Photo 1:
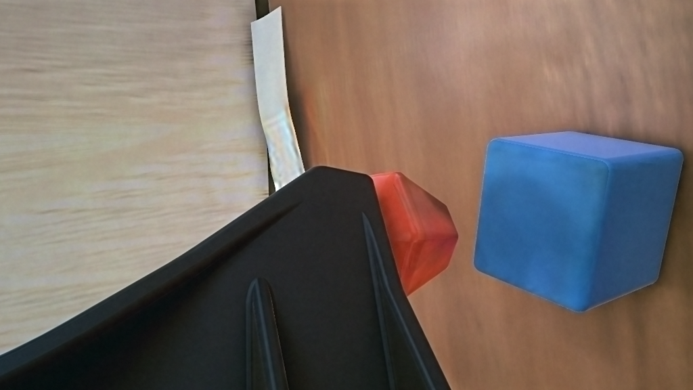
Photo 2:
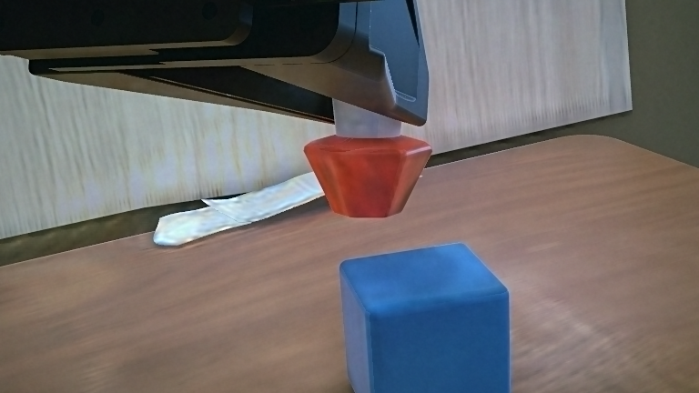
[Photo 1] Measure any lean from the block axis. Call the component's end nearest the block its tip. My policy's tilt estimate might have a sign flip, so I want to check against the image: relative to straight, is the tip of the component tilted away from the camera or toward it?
The tip is tilted toward the camera.
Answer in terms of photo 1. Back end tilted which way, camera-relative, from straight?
Away from the camera.
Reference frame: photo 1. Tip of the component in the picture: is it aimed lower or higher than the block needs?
lower
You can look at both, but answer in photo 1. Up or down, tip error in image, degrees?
Down 10.2°
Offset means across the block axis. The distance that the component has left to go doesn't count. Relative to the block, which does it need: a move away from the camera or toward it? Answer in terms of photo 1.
toward
